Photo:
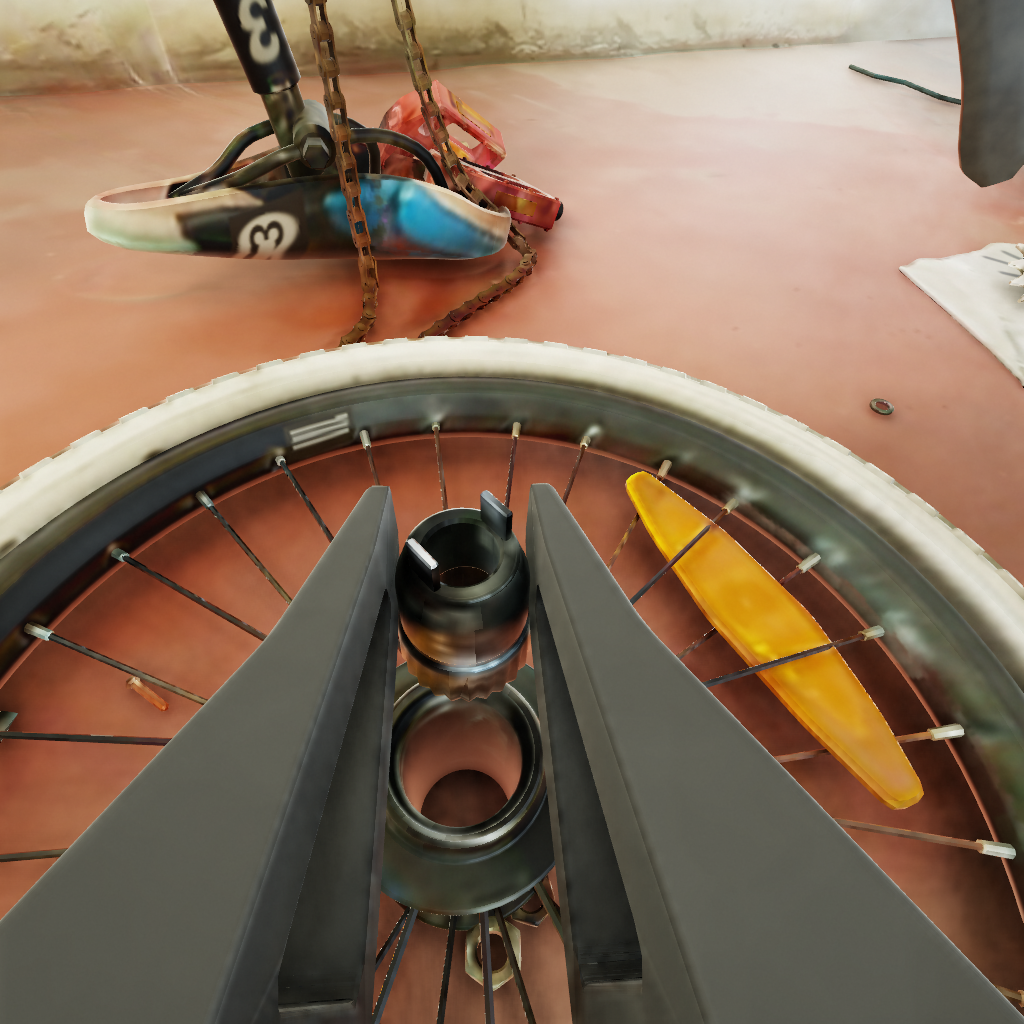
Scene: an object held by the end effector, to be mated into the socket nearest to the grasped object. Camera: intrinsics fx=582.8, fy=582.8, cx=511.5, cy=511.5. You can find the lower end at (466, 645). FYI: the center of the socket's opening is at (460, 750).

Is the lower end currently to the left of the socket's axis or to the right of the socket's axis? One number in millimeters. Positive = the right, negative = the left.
+2.6

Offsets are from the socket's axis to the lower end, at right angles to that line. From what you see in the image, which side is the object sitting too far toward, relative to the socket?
The right

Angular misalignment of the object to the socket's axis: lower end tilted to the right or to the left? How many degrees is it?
0.5° right

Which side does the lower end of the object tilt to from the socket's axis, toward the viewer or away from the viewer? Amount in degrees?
0.4° away

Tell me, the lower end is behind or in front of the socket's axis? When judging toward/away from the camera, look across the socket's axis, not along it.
behind

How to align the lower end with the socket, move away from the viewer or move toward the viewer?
toward

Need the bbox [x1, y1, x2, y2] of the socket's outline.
[382, 677, 536, 836]

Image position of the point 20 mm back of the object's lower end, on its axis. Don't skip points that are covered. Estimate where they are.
(463, 590)

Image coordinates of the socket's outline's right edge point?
(536, 742)

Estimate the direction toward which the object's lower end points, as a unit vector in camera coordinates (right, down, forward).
[-0.03, 0.63, 0.78]

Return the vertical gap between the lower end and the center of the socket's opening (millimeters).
33.5

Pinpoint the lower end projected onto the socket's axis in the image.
(455, 690)

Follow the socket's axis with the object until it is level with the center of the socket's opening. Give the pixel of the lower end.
(469, 711)

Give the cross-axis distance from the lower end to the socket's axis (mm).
9.0
